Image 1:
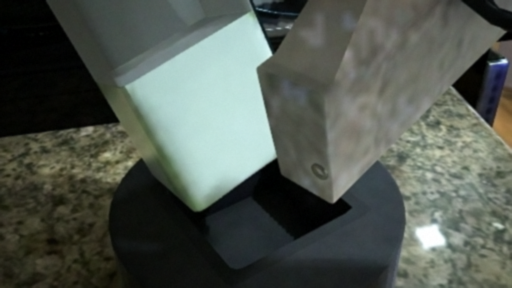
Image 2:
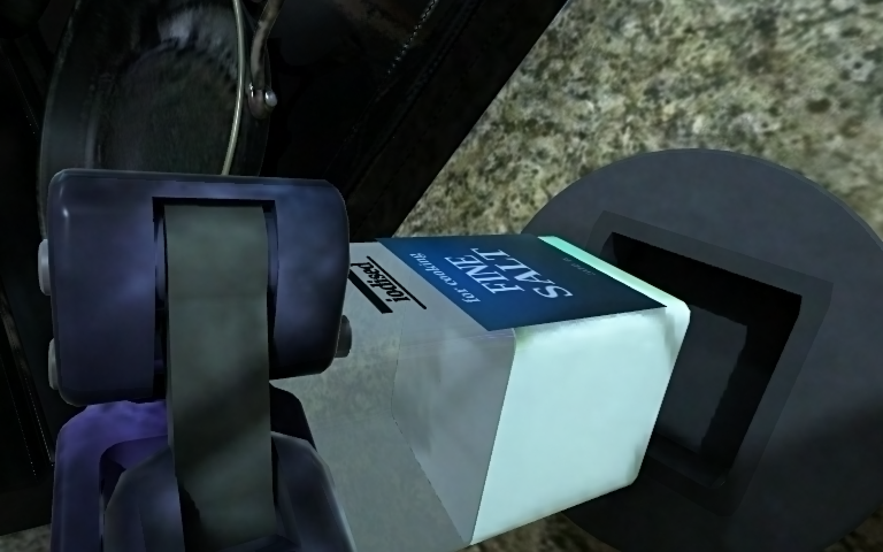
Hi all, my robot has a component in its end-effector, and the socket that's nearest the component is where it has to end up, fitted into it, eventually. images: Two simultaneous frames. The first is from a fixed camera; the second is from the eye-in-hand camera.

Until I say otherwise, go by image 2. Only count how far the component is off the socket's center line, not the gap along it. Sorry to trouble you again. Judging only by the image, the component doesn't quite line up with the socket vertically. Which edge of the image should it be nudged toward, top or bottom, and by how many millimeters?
Bottom, 4 mm

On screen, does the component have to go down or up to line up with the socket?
Down

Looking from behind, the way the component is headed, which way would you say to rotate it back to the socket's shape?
Counterclockwise.

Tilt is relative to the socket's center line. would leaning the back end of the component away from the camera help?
no

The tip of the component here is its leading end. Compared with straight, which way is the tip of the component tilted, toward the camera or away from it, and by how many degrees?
Toward the camera, 24°

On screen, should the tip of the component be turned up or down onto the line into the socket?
down

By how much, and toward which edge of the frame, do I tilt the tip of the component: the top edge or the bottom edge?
2° toward the bottom edge

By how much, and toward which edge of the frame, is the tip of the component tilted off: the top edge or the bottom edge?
2° toward the top edge

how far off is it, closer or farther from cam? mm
farther, 20 mm

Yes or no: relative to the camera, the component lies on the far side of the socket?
Yes
